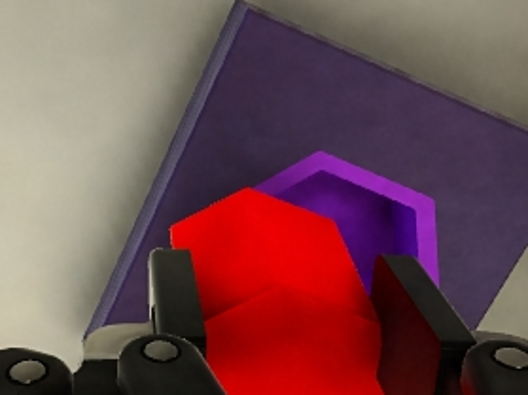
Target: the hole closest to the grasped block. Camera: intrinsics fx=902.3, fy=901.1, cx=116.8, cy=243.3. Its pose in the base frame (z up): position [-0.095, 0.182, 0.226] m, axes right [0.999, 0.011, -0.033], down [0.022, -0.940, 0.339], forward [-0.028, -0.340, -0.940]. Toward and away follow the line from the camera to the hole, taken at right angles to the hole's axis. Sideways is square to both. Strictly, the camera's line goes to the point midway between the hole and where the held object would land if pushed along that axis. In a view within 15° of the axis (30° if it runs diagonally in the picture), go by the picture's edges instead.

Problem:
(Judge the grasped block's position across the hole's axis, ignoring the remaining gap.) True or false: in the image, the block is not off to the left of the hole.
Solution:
False
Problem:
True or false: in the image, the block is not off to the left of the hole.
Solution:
False
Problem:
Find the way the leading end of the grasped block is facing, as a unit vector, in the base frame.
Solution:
[-0.04, 0.17, -0.98]
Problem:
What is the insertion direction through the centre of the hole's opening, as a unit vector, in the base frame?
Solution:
[0.00, 0.00, -1.00]
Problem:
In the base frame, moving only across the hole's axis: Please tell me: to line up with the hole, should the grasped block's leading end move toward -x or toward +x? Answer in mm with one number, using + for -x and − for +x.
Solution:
-18.4
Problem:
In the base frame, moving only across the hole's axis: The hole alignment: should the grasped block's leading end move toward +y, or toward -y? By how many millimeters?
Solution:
-y, 3.1 mm
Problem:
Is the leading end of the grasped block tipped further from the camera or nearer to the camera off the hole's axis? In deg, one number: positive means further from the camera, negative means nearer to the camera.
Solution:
-10
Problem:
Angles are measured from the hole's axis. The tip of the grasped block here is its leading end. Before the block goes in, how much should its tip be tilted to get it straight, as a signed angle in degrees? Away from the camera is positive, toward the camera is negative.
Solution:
+10°
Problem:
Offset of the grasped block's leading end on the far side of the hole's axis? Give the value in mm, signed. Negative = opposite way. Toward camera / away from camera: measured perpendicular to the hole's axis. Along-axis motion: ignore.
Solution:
-10.7
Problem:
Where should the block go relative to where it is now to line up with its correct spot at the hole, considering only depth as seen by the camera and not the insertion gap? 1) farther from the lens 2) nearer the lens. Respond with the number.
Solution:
1
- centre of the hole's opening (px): (329, 255)
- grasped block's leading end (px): (256, 257)
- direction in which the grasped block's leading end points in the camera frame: [-0.01, -0.50, 0.87]
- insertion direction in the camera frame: [0.03, -0.34, 0.94]
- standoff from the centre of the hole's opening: 10.4 mm
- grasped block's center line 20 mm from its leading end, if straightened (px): (267, 292)
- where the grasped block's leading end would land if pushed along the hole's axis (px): (251, 241)
